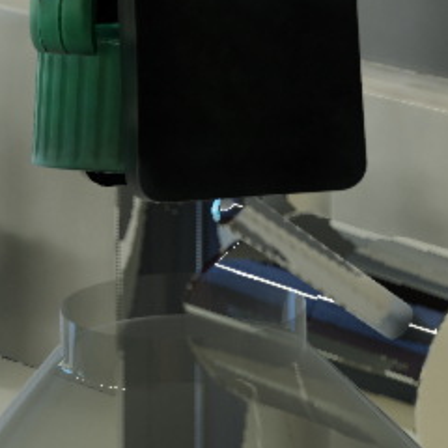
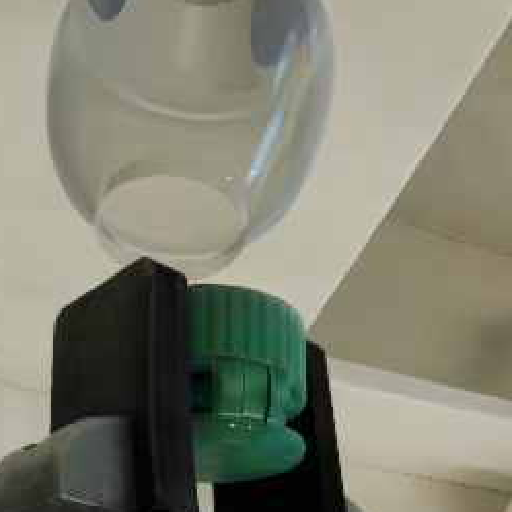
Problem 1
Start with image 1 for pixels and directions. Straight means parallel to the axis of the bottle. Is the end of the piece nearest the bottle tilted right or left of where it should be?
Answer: left
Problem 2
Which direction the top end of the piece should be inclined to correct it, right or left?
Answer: It should be inclined to the left.
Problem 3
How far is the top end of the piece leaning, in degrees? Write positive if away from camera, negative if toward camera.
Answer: +11°
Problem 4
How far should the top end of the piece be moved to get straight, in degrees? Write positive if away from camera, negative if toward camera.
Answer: -11°
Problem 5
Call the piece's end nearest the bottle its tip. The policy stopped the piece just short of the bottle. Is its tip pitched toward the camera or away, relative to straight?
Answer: Its tip is pitched toward the camera.
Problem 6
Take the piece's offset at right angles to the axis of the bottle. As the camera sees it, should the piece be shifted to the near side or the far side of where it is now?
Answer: the near side
